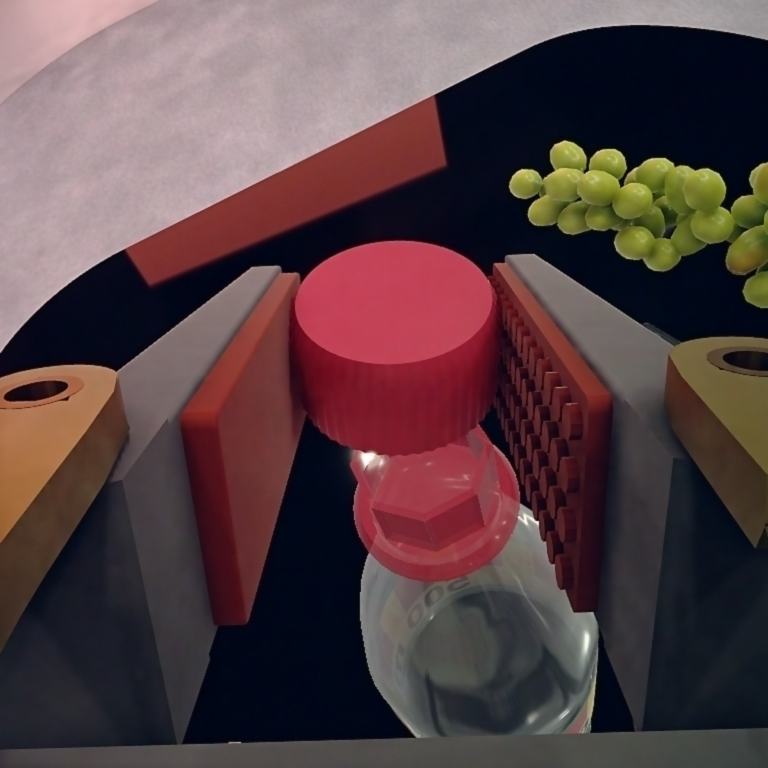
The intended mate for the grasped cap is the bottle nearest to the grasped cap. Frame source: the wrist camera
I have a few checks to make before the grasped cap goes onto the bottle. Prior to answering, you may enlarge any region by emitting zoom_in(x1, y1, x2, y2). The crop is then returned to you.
zoom_in(230, 240, 610, 620)
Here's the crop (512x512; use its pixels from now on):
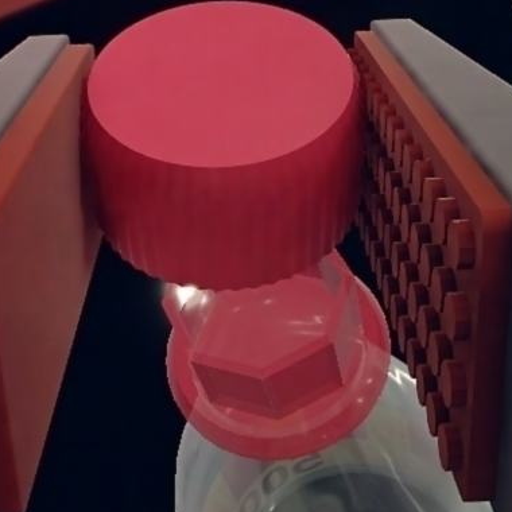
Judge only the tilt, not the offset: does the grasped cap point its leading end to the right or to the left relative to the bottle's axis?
Left
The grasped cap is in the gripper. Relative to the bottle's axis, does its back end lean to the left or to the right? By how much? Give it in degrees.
11° right
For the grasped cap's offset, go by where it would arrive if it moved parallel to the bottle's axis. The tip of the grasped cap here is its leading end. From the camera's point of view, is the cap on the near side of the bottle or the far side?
The far side.
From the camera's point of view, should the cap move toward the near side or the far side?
Toward the near side.
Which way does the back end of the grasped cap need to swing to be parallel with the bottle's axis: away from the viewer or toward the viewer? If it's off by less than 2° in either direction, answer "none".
Toward
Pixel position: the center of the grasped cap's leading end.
(225, 187)
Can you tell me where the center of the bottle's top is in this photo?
(256, 289)
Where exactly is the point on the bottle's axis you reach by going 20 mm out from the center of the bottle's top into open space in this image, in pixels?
(225, 198)
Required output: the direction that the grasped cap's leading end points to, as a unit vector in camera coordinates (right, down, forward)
[0.05, 0.70, 0.71]
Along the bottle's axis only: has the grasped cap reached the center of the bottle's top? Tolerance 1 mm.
No
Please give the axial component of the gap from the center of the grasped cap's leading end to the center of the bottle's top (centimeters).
1.90
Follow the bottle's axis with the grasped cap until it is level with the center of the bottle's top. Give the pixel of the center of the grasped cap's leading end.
(255, 274)
